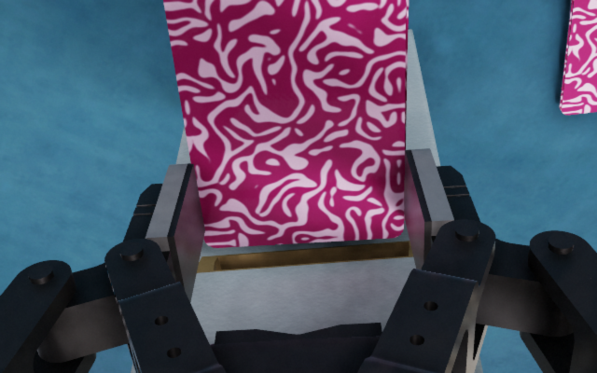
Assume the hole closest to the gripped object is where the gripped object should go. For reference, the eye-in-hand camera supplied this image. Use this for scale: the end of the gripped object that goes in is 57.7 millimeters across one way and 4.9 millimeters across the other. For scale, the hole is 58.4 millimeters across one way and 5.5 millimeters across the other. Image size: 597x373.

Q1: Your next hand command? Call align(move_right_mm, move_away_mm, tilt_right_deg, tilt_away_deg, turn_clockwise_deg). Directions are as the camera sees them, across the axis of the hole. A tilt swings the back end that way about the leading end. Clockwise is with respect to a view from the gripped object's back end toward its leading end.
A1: align(0.7, -0.2, -5, -11, 2)
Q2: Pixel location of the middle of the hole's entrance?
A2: (310, 256)
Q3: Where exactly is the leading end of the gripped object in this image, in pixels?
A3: (305, 240)
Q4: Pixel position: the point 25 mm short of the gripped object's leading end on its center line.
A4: (299, 165)
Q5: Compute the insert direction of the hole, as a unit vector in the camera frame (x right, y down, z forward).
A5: [0.13, 0.73, 0.67]
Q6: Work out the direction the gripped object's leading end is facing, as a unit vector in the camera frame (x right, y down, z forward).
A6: [0.06, 0.85, 0.52]
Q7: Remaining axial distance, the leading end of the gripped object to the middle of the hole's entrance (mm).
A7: 7.1 mm
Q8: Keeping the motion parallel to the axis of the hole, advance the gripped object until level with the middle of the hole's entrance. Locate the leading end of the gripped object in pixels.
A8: (308, 256)
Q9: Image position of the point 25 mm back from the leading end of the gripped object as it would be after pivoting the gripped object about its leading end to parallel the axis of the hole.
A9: (293, 176)
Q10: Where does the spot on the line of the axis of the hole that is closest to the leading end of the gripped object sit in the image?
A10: (307, 240)
